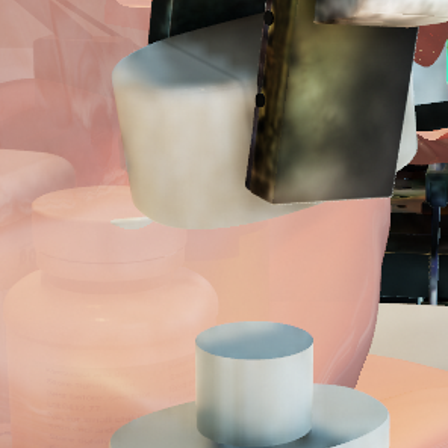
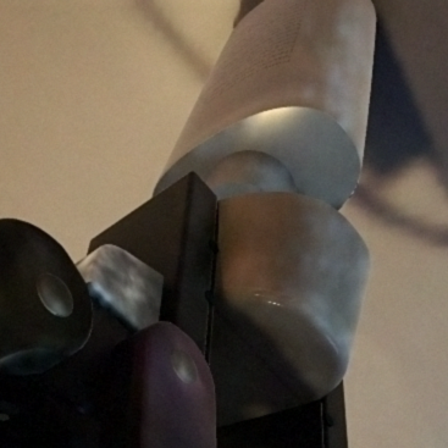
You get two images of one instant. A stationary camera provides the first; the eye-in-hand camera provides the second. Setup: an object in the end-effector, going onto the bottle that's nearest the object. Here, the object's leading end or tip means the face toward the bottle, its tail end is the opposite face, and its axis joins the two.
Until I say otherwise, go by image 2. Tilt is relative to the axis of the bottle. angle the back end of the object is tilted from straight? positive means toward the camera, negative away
-13°
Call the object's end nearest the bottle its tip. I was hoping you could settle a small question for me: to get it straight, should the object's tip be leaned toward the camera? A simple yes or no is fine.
No
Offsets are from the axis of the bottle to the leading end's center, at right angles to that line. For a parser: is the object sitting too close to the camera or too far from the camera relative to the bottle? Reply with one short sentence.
It is too close to the camera.
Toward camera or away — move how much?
6.6 mm away from the camera.
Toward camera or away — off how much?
6.6 mm toward the camera.
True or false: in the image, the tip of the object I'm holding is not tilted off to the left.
True
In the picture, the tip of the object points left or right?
right
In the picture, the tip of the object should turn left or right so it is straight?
left
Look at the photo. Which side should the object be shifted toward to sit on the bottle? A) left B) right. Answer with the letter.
A
